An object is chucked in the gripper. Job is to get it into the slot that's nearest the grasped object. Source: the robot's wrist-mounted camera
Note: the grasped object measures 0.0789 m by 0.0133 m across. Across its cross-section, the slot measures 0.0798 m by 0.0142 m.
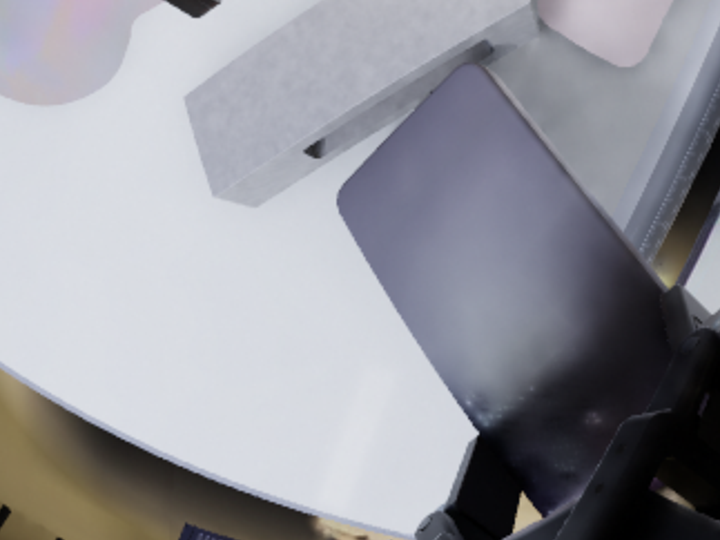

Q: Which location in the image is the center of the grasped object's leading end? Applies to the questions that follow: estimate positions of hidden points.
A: (403, 130)
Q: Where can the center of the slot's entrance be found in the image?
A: (397, 100)
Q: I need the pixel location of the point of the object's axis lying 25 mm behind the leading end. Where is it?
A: (438, 182)
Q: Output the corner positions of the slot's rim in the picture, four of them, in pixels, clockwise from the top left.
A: (300, 151), (487, 37), (495, 52), (318, 159)
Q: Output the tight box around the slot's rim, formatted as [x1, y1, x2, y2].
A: [300, 37, 495, 159]
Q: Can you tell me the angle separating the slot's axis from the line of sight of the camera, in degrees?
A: 64
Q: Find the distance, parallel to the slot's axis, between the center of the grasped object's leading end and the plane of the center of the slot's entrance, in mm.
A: 9.2 mm
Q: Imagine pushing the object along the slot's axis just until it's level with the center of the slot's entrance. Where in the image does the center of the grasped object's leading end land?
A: (393, 110)
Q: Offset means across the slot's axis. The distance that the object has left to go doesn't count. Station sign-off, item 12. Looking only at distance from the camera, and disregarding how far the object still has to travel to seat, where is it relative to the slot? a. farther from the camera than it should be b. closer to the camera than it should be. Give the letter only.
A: a
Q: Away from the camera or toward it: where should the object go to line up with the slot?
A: Toward it
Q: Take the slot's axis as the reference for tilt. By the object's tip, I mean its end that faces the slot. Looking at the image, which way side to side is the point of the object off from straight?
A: Left
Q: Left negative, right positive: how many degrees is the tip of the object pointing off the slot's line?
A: -6°
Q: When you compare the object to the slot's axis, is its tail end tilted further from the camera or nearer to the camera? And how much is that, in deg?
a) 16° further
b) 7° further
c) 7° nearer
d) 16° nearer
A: c
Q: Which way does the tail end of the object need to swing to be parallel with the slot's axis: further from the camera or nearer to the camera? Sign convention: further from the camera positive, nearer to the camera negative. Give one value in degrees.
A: 7
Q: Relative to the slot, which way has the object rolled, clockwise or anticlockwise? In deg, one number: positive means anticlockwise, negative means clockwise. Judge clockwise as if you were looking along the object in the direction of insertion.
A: 16
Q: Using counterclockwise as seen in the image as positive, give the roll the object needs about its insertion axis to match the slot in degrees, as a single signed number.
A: -16
